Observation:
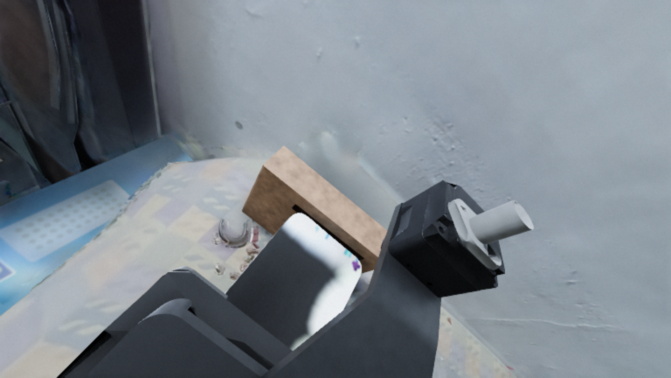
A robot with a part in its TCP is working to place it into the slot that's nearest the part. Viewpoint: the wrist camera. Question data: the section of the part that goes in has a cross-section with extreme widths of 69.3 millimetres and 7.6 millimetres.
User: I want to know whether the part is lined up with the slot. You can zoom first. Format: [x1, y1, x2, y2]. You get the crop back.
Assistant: [220, 168, 430, 378]
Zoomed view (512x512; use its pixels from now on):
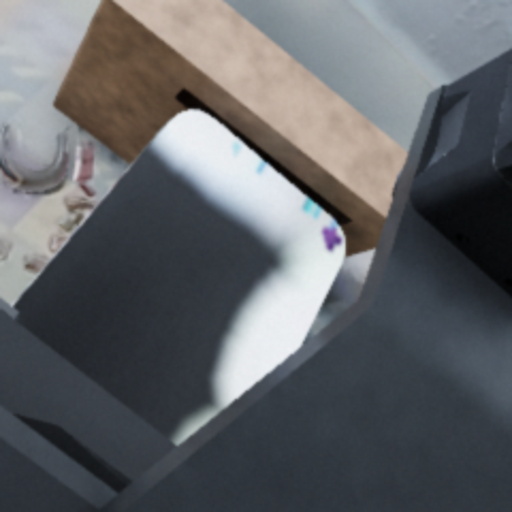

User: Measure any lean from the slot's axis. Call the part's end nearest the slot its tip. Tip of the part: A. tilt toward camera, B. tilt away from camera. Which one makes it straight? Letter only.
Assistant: B

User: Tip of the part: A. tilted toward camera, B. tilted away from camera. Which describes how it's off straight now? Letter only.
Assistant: A

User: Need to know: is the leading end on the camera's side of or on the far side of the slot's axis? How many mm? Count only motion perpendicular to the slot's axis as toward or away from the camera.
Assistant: camera's side, 2 mm

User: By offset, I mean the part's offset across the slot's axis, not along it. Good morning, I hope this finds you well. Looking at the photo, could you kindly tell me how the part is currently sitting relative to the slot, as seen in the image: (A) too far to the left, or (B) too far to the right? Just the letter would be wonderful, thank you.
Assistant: B

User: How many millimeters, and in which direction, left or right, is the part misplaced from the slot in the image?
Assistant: 3 mm, right

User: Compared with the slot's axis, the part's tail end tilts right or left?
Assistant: left
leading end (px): (269,170)
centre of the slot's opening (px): (264,159)
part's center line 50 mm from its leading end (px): (174,315)
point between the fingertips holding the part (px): (65,464)
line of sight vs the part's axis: 67°
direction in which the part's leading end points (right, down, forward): [0.50, -0.66, 0.55]
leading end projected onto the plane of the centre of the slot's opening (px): (274,162)
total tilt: 7°
